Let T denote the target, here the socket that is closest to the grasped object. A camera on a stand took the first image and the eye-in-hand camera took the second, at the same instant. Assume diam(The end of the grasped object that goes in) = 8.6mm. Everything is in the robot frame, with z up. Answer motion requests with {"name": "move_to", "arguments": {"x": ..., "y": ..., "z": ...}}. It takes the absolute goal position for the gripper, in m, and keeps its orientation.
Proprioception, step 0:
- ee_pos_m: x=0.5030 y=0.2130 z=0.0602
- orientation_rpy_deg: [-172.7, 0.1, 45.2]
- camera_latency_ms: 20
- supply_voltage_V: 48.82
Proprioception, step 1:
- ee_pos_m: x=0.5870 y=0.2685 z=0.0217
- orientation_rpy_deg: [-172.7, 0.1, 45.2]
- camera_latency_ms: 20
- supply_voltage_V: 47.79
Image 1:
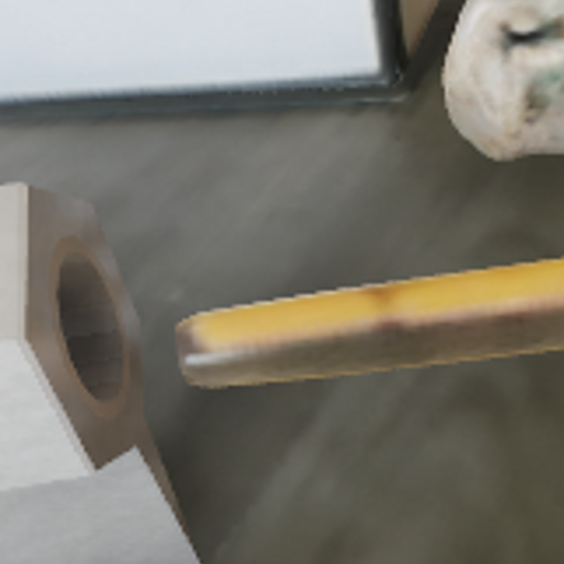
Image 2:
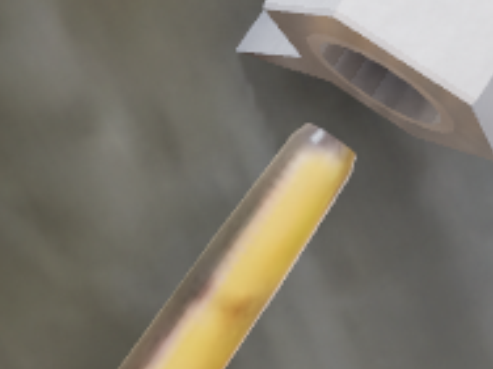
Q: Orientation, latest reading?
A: [-172.7, 0.1, 45.2]
